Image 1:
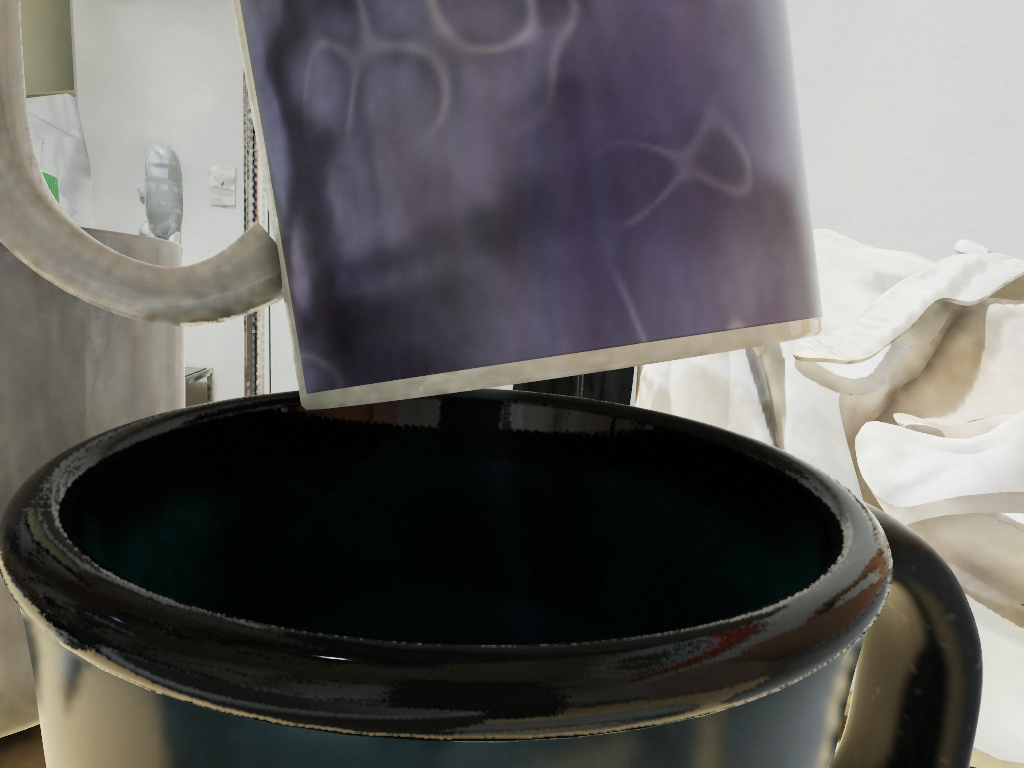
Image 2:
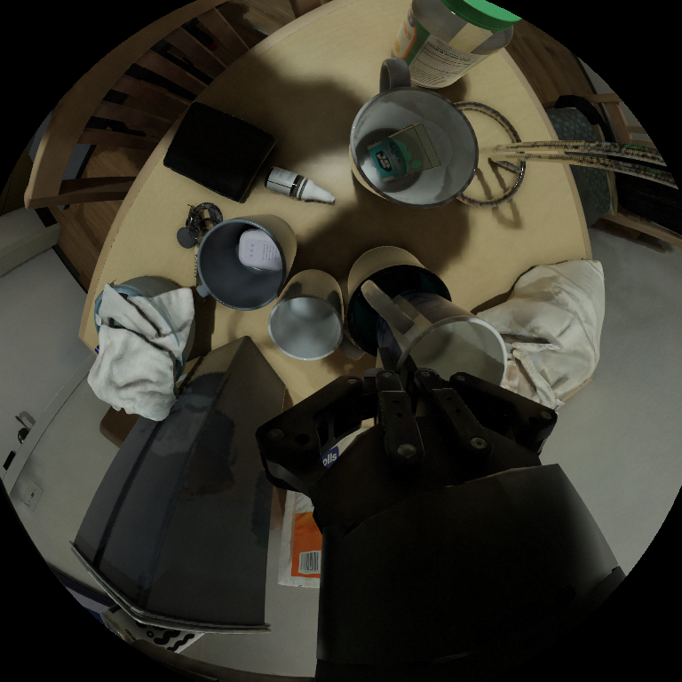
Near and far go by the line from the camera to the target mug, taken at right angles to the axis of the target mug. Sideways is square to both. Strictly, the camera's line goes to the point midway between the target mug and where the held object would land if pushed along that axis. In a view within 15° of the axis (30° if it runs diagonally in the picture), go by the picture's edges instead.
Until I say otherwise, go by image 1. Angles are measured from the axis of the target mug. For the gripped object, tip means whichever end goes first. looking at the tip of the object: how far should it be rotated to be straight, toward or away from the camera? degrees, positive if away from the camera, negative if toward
+6.4°

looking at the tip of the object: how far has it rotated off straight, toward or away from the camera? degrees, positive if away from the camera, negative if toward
-6.4°

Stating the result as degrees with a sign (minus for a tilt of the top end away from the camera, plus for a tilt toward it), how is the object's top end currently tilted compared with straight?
-6.4°

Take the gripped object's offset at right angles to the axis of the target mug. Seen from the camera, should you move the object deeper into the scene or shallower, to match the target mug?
Shallower

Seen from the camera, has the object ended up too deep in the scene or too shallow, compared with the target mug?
Too deep

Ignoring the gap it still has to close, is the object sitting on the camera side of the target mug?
No

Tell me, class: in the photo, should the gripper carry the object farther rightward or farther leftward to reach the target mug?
It should carry it farther leftward.

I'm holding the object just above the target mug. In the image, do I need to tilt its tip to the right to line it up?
No

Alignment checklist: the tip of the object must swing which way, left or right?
left
